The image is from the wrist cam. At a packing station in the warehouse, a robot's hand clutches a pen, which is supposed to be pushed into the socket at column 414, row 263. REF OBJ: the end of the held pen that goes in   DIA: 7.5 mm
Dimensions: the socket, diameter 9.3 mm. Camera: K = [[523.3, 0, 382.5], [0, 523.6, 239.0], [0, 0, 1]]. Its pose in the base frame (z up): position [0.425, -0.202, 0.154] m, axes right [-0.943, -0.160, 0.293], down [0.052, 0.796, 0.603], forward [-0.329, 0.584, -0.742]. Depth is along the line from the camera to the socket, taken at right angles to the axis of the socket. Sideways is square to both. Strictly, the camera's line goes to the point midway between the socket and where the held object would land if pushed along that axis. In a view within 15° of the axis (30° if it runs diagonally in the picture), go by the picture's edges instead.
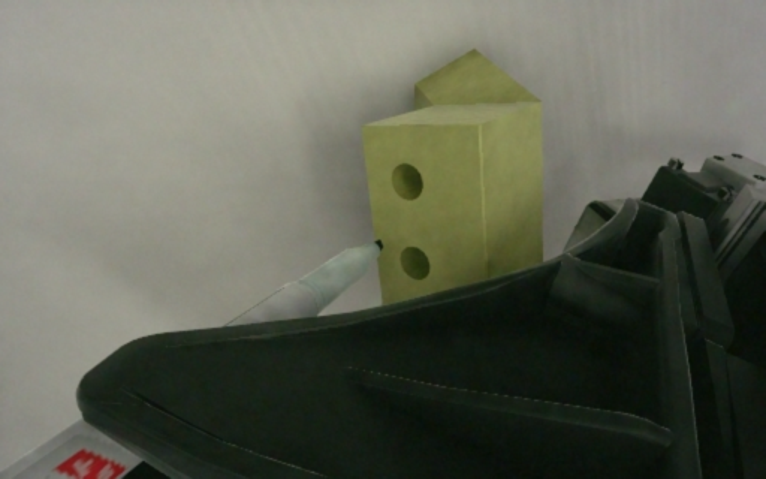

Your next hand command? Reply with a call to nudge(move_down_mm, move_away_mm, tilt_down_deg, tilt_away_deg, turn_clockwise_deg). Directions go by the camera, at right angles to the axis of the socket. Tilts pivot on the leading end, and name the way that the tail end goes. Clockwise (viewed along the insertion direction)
nudge(8.9, -4.8, -4, 3, 0)

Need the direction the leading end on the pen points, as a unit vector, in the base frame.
[-0.76, 0.07, -0.64]

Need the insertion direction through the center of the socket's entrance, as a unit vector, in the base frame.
[-0.82, 0.07, -0.57]

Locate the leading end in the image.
(381, 243)

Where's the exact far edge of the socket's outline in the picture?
(403, 269)

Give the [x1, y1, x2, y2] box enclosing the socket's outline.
[400, 246, 430, 279]

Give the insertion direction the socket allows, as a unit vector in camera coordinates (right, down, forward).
[0.60, -0.33, 0.73]

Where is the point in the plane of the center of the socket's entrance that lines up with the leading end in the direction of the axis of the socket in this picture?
(385, 241)

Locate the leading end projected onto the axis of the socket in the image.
(410, 266)

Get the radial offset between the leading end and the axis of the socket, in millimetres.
10.1
